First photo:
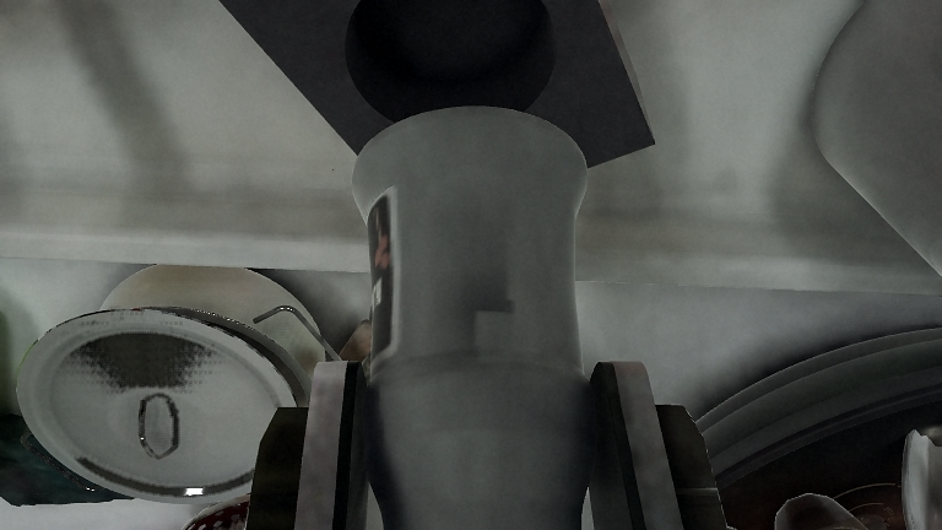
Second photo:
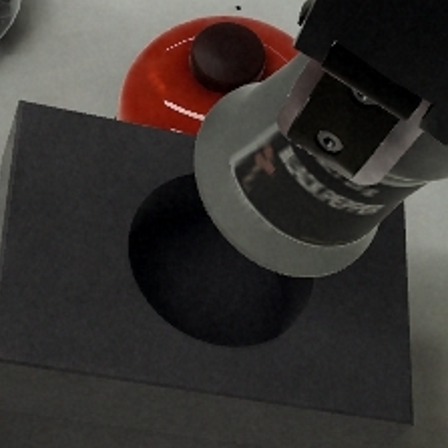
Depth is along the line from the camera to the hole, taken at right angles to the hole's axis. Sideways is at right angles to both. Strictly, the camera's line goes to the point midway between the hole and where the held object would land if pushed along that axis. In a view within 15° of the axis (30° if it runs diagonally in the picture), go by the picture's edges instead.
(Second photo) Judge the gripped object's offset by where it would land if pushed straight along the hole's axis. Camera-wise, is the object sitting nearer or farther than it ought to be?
farther

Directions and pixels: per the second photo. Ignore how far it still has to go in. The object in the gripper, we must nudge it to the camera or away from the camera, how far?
To the camera, 2.9 mm.

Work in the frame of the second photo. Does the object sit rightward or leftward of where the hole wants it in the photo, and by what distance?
Rightward, 2.2 mm

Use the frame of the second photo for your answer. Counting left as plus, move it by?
2.2 mm

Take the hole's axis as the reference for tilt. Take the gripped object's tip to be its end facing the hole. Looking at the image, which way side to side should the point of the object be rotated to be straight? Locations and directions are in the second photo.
Right

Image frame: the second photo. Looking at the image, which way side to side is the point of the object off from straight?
Left
